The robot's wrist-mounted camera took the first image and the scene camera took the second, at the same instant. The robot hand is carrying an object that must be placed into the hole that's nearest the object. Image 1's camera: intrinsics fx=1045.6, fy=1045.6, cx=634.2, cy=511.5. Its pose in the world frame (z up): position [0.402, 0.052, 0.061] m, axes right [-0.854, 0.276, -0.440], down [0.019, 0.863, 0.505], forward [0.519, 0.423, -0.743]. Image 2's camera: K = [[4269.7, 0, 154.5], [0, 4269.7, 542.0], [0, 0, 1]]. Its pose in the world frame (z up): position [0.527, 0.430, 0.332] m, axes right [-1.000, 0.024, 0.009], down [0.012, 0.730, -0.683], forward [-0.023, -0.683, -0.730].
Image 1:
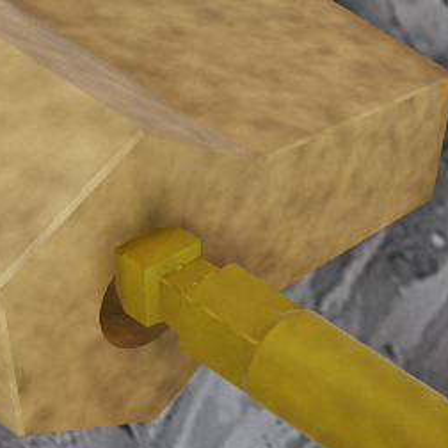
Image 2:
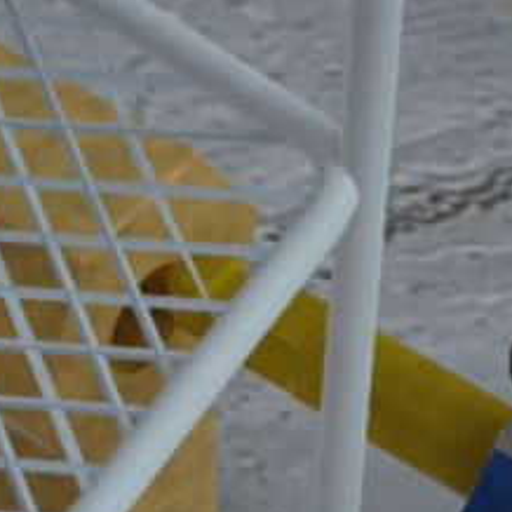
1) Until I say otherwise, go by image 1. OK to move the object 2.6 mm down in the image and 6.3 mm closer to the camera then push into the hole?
No. That move goes the wrong way. Shift the object 2.6 mm down in the image and 6.3 mm farther from the camera. Then slide it straight in.
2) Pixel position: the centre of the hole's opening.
(150, 295)
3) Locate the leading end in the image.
(135, 258)
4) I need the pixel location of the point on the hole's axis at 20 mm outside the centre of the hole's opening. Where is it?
(282, 383)
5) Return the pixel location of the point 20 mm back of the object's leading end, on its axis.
(275, 350)
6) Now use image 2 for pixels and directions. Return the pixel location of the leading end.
(182, 275)
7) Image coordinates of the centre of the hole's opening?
(148, 319)
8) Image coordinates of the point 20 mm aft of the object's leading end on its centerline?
(315, 352)
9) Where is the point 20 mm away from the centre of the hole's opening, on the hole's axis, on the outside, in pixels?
(282, 394)
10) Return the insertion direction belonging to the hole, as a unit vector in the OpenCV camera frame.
[-0.78, -0.46, 0.42]
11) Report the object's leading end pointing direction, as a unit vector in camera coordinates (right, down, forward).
[-0.77, -0.48, 0.42]
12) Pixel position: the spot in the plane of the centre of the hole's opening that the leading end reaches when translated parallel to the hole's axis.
(182, 275)
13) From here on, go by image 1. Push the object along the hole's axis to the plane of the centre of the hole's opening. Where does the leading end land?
(134, 258)
